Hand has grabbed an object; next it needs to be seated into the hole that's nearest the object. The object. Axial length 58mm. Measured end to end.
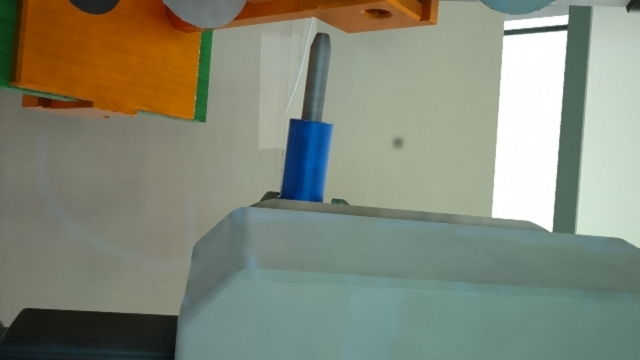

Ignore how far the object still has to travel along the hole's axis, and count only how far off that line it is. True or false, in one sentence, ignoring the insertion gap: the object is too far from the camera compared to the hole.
True, it is too far from the camera.
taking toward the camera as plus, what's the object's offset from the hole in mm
-12 mm
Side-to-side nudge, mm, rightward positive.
14 mm
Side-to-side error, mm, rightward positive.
-14 mm
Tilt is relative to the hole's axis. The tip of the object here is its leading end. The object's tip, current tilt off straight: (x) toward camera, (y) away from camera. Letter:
x
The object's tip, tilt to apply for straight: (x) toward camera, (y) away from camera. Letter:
y
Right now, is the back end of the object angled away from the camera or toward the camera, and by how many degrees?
Away from the camera, 7 degrees
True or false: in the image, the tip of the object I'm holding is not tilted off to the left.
True
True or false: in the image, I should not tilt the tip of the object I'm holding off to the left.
False
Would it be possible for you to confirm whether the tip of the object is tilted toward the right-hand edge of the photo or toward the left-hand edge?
It is tilted toward the right-hand edge.
